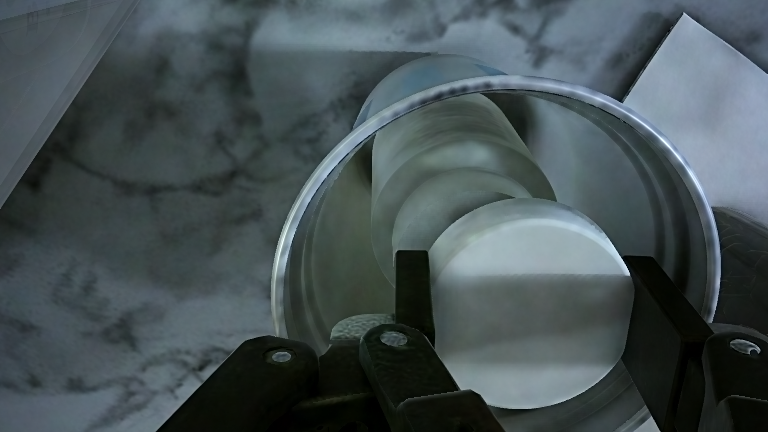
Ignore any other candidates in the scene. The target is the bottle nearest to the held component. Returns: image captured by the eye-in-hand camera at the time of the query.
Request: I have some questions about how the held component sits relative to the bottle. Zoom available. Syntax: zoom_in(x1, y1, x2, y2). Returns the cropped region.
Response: zoom_in(300, 12, 720, 432)
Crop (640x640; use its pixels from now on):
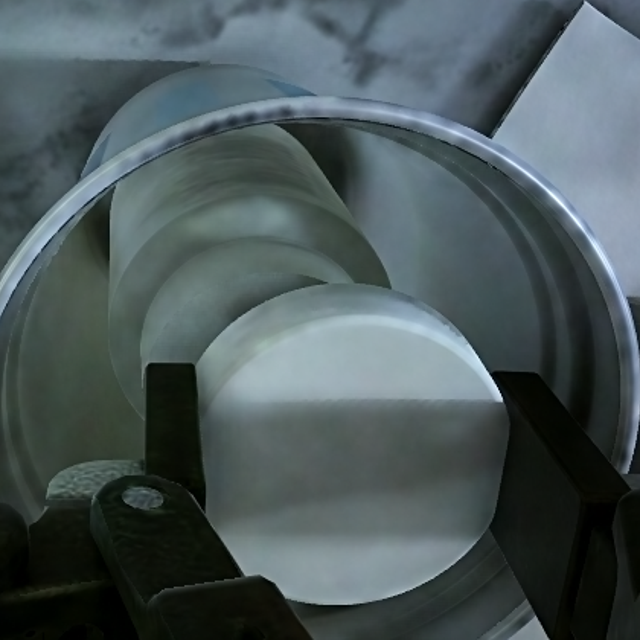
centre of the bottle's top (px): (267, 390)
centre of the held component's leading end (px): (332, 427)
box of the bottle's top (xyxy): [141, 272, 394, 498]
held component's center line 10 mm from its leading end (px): (344, 459)
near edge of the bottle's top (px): (228, 278)
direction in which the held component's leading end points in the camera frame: [0.00, -0.37, 0.93]
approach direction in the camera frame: [-0.01, -0.37, 0.93]
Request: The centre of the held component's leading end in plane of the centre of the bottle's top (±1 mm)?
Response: no
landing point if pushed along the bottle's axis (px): (318, 389)
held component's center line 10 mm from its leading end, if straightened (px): (345, 460)
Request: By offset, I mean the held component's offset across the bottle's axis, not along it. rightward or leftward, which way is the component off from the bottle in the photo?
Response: rightward
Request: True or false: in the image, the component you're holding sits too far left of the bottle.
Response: False
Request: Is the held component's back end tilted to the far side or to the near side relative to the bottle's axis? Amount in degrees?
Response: 0°
